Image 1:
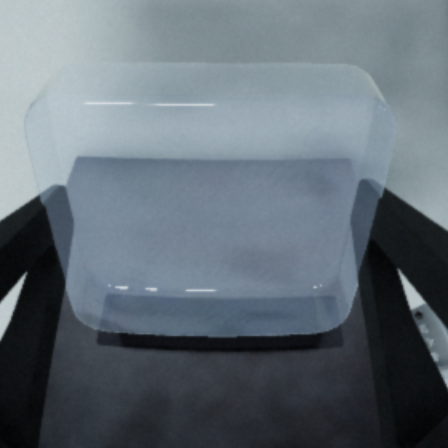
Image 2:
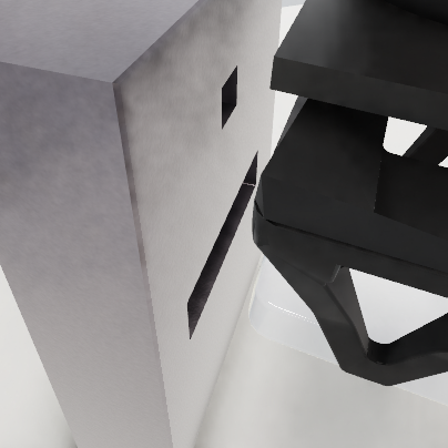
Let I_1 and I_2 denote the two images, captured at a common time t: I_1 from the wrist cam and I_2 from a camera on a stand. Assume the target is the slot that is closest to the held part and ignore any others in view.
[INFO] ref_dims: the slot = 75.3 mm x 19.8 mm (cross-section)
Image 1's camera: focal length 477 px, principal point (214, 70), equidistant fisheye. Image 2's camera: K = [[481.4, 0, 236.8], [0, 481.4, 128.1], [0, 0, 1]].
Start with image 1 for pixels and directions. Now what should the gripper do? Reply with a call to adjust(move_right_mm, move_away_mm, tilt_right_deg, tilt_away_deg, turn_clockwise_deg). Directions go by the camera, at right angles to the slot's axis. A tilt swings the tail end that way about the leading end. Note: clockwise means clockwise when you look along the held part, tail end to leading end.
adjust(2.6, 5.7, 0, -6, 1)

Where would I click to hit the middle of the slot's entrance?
(220, 324)

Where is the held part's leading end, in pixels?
(211, 314)

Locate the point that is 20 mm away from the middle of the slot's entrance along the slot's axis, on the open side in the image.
(220, 290)

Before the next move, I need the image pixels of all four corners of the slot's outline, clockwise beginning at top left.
(106, 293), (335, 295), (344, 346), (95, 344)

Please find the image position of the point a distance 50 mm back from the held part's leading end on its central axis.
(210, 172)

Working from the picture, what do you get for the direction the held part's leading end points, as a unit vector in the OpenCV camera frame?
[0.00, 0.91, 0.41]

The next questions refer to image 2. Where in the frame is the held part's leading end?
(275, 226)

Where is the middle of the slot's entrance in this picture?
(228, 231)

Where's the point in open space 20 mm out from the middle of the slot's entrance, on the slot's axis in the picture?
(282, 245)

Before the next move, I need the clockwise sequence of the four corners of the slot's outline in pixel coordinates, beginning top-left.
(258, 148), (256, 184), (189, 341), (186, 303)

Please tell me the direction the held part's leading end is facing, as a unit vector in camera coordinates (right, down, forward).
[-0.94, -0.28, 0.18]

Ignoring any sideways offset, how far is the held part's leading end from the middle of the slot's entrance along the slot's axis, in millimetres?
16.2 mm

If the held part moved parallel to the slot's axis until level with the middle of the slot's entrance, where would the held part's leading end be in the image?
(230, 215)

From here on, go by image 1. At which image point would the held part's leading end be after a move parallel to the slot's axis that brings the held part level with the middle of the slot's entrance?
(211, 339)

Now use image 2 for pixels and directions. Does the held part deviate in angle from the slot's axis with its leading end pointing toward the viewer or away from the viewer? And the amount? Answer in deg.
toward, 4°

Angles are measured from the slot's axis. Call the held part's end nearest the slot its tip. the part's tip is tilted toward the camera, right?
yes
